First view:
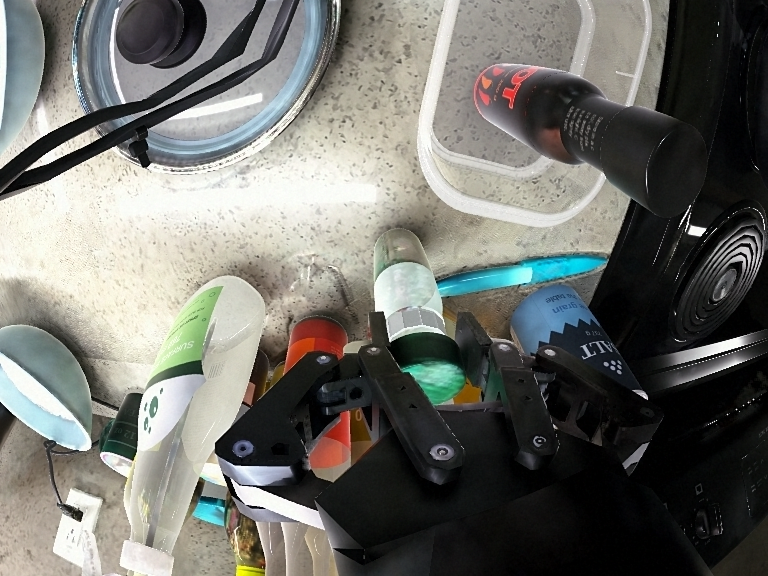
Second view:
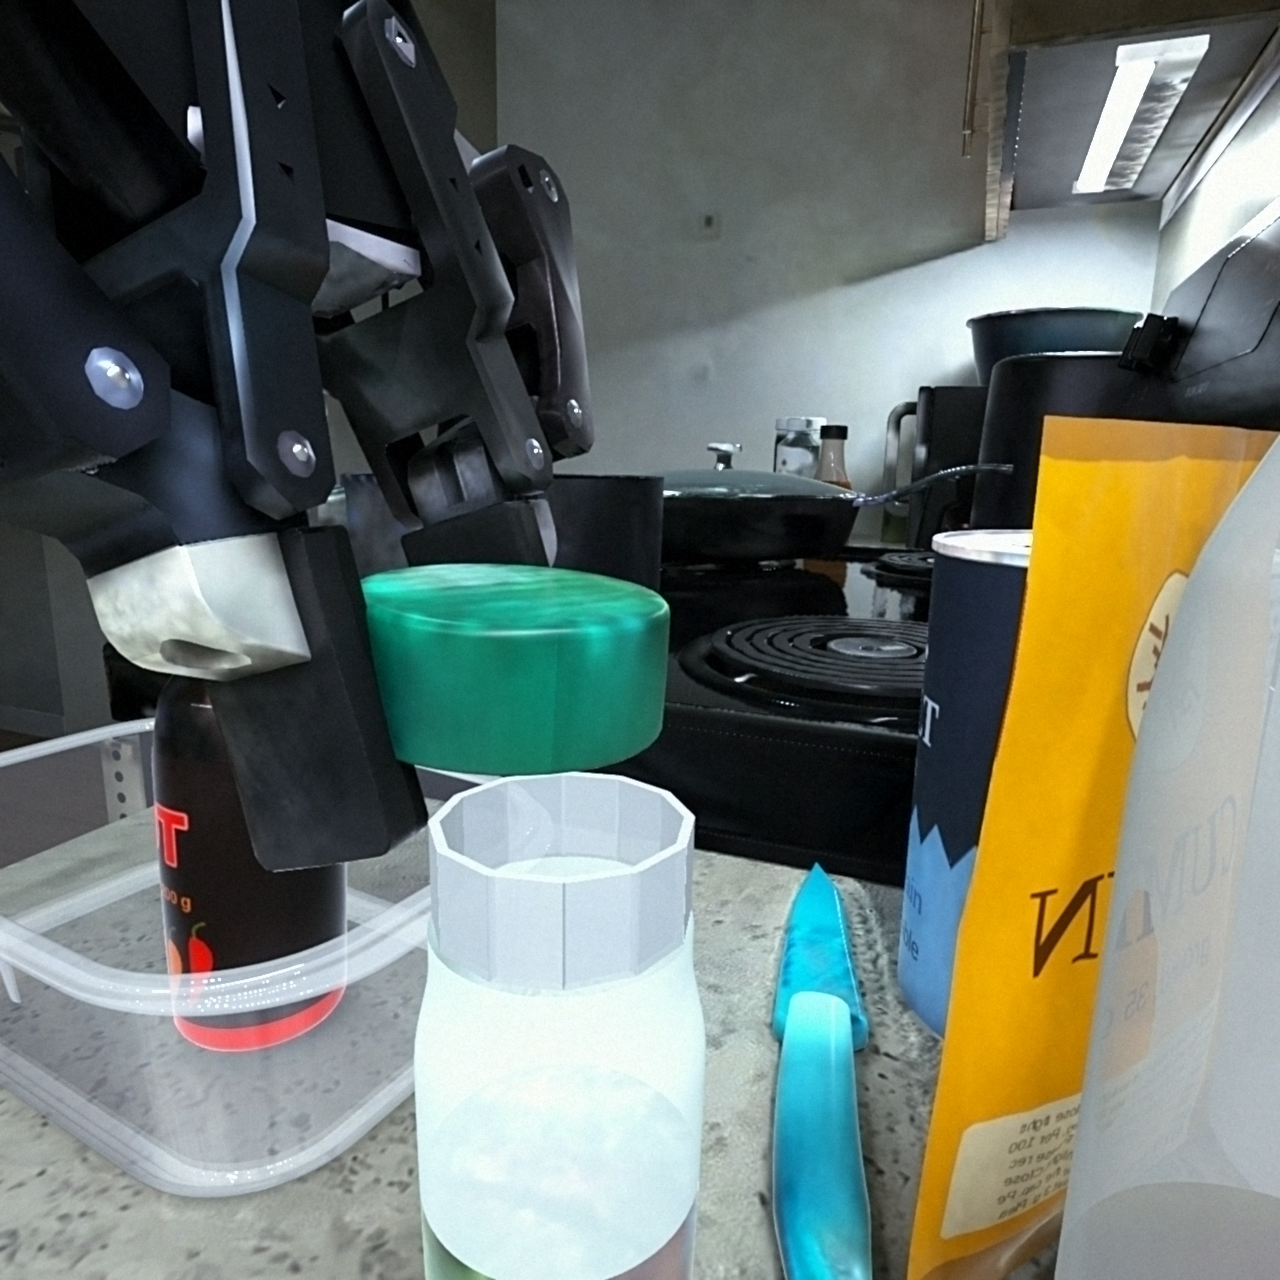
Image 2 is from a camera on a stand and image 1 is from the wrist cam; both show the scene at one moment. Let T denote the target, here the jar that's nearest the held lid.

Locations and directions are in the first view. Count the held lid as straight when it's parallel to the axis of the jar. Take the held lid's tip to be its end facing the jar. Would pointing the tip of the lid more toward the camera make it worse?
Yes
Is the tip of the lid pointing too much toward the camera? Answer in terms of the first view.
Yes
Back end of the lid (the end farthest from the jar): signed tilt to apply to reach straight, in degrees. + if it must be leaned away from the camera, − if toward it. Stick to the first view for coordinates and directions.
-4°
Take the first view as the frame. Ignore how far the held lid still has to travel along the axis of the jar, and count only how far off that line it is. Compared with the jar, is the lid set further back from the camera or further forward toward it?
Further forward
